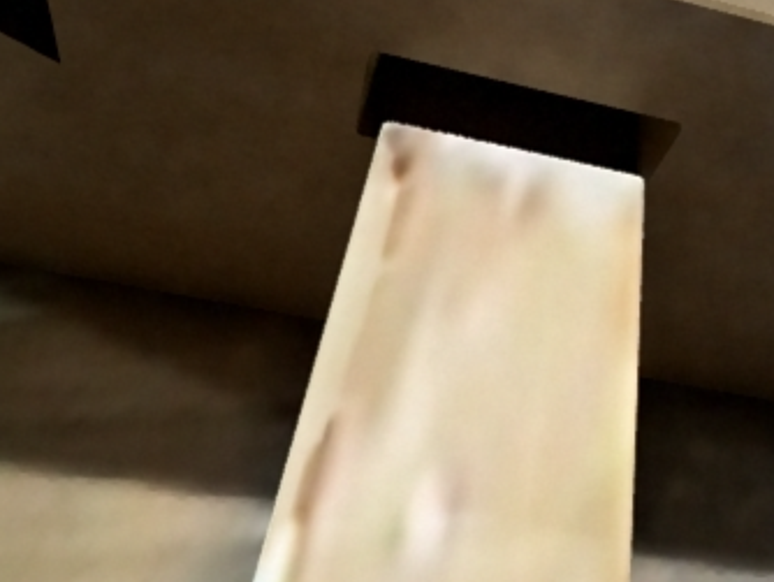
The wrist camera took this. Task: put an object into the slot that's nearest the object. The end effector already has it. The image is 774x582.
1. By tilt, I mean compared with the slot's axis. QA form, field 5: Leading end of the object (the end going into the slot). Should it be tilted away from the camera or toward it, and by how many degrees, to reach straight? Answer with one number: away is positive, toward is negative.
10°
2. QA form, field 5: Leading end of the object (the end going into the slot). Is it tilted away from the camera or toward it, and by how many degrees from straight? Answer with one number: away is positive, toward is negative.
-10°
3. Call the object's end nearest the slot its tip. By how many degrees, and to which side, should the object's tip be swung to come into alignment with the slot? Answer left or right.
2 degrees, left
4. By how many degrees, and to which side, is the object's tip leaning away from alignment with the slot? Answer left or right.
2 degrees, right
